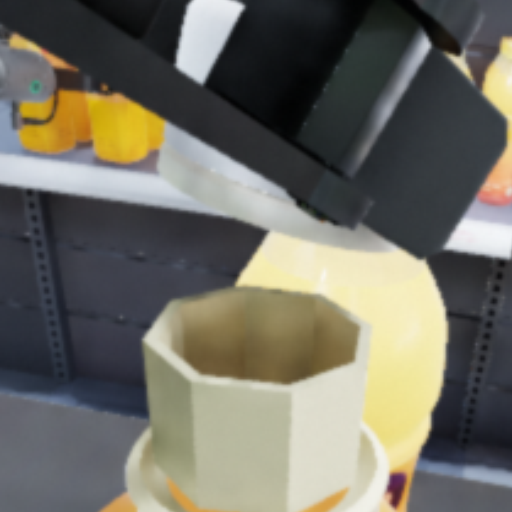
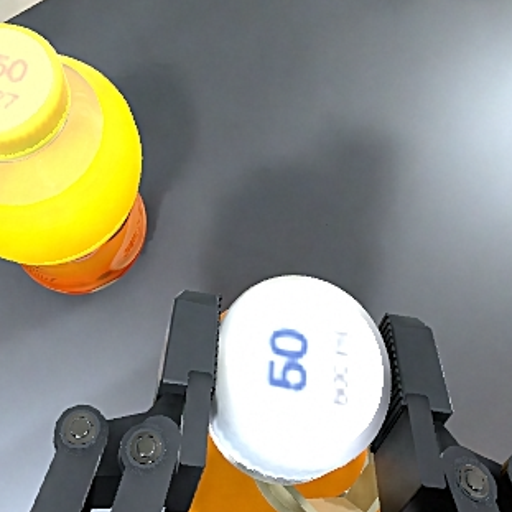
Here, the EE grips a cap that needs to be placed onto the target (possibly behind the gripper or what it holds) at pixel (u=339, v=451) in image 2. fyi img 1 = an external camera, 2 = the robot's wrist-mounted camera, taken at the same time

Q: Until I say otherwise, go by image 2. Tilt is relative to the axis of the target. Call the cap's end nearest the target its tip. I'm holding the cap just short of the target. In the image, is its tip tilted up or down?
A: Down
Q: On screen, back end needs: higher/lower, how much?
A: Lower, 14°
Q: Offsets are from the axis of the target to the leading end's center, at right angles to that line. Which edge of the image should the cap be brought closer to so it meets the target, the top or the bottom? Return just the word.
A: bottom
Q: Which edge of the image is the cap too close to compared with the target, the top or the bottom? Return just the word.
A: top
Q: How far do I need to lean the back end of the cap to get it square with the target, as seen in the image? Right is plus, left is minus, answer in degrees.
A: -3°
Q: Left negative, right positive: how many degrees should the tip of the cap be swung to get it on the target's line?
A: 3°
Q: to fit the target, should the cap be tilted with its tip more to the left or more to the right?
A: right
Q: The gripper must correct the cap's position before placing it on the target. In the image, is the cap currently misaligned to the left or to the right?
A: To the left
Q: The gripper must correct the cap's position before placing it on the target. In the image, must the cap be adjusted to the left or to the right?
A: To the right
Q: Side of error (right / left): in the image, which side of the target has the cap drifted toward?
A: Left
